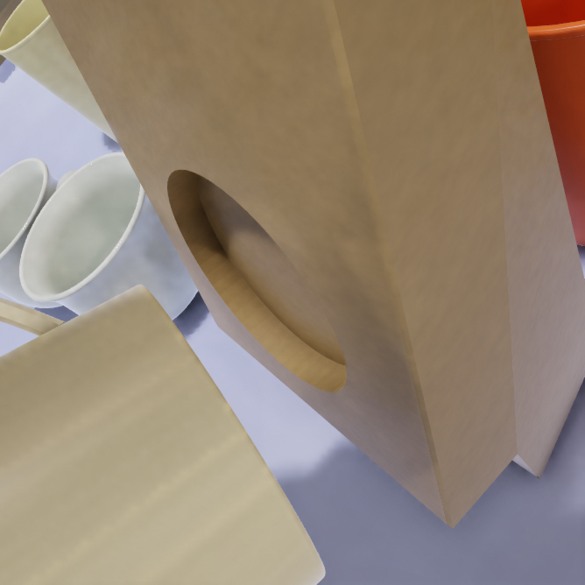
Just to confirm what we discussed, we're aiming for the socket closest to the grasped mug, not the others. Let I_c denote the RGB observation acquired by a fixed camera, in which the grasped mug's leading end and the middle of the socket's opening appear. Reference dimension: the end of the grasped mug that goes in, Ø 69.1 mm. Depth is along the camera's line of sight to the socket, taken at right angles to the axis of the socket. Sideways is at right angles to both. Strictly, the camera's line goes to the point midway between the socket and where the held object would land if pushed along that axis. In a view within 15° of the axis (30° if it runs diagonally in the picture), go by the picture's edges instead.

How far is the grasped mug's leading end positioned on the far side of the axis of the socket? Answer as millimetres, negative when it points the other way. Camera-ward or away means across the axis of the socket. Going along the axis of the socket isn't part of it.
-17.5
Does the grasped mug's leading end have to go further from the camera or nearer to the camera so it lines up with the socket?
further
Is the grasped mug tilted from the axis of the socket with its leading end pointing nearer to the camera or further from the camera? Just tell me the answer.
nearer
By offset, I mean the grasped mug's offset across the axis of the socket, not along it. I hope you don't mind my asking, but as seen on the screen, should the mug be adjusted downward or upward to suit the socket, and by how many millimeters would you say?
Upward, 20.9 mm
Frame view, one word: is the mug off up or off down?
down
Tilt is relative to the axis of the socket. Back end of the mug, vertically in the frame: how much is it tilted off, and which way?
5°, up
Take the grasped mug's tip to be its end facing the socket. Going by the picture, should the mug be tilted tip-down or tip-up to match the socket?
tip-up
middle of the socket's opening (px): (248, 285)
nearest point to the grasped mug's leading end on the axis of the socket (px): (164, 350)
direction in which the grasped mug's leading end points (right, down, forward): [0.82, -0.51, 0.26]
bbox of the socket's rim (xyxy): [167, 169, 346, 391]
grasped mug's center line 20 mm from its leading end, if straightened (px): (147, 486)
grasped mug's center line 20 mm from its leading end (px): (142, 477)
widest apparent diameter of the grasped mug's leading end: 344 px
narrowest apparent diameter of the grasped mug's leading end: 18 px
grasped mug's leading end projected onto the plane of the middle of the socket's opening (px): (318, 338)
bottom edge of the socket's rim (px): (335, 392)
